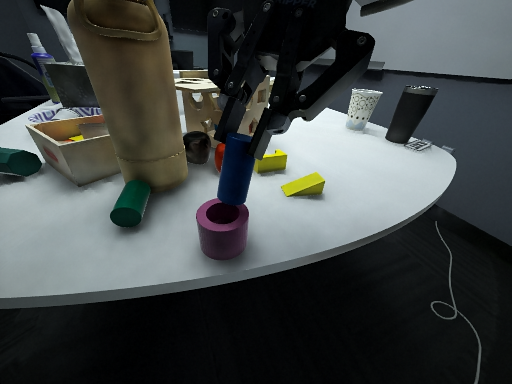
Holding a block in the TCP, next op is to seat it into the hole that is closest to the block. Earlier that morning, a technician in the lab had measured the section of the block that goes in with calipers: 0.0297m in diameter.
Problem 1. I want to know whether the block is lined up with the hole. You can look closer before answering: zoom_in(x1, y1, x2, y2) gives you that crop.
zoom_in(130, 90, 280, 240)
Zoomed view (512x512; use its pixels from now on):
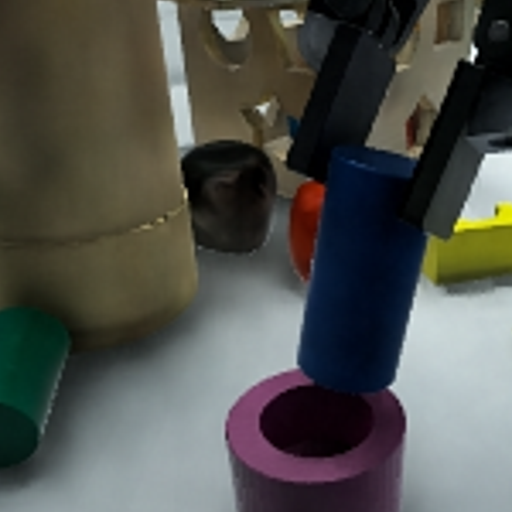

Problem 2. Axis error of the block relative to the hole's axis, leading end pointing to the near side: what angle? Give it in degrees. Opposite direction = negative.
+7.2

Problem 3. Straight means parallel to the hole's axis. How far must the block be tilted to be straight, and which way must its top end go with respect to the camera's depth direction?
7.2 degrees, top end toward the camera

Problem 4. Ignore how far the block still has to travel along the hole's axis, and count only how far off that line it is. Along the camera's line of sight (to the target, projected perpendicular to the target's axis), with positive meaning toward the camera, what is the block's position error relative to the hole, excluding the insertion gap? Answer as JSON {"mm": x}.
{"mm": -6}

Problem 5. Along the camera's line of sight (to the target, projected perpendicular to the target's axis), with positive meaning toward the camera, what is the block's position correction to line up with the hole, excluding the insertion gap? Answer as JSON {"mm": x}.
{"mm": 6}

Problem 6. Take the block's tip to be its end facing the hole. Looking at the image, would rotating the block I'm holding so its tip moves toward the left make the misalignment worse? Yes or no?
Yes

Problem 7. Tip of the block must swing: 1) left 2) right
2
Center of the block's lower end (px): (346, 368)
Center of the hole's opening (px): (317, 418)
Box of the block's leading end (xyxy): [295, 344, 394, 396]
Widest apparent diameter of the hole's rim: 115 px
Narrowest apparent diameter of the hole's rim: 74 px
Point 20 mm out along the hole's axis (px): (315, 363)
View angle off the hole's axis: 49.3°
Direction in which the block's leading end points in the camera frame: [-0.24, 0.87, 0.42]
